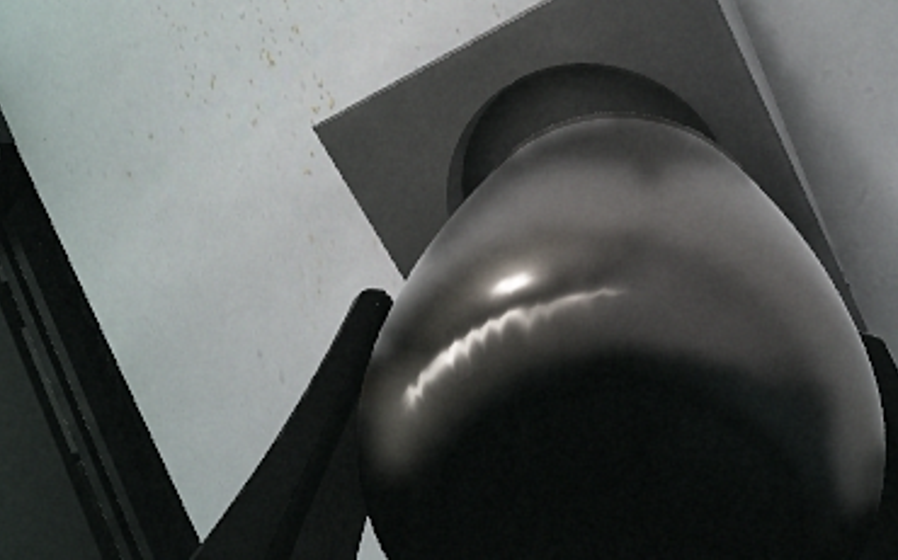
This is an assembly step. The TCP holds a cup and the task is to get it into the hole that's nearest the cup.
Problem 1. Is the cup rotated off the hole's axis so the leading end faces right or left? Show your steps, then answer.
Leading end at (617,263)
50 mm back along its center line: (616,407)
If it were straight, that would be at (584,398)
The difference has a component of 33.5 px right
At about 6.66 px/mm, that's 33.5 / 6.66 = 5.0 mm
Its back end leans asin(5.0 / 50) = 6° that way, so its leading end points left
Answer: left

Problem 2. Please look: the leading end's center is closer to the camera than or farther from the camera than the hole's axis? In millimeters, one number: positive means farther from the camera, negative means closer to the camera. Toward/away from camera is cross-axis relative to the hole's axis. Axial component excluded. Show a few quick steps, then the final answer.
Leading end at (617,263), hole at (586,209)
Gap along the axis ≈ 19.4 mm
Pushed straight in, it lands at (625,232)
Its miss has a component of 8.7 px farther from the camera
Scale that way ≈ 3.67 px/mm
Offset = 8.7 / 3.67 = 2.4 mm
Answer: 2.4

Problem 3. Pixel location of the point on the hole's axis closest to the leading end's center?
(573,237)
